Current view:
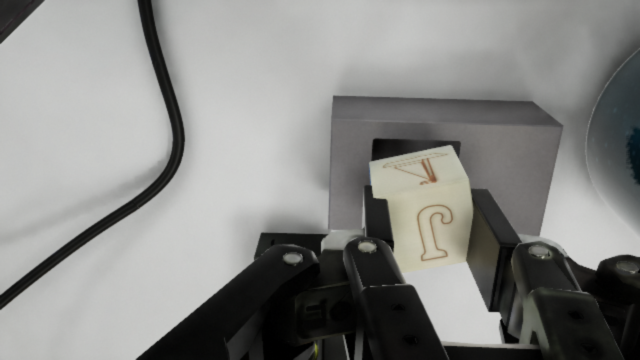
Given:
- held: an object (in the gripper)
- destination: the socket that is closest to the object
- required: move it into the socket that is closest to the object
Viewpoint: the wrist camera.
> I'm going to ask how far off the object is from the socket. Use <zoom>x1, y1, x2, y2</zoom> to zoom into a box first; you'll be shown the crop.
<zoom>300, 120, 470, 290</zoom>
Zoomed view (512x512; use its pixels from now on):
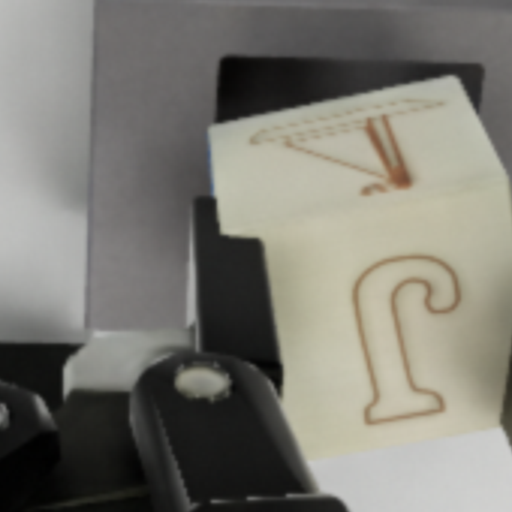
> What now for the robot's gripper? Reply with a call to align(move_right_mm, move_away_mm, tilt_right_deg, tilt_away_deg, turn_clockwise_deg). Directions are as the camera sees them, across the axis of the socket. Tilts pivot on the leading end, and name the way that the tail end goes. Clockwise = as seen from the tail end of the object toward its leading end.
align(-0.1, -0.3, 1, -1, 15)
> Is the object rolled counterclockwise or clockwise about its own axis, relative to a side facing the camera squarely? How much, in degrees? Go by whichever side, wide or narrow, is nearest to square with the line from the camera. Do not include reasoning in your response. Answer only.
Clockwise, 4.0°
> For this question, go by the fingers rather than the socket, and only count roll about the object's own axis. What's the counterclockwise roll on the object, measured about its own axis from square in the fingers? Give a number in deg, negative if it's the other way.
14.9
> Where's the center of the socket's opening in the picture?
(340, 179)
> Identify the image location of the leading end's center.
(350, 208)
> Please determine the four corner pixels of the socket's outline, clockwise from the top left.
(219, 55), (485, 63), (453, 296), (204, 287)
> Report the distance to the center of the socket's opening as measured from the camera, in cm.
19.9 cm
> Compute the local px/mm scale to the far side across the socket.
7.2
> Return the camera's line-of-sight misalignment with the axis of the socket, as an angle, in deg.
24.7°
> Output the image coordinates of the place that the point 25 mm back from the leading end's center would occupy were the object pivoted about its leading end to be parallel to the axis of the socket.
(380, 306)
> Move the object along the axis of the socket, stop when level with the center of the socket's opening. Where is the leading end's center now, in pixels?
(341, 181)
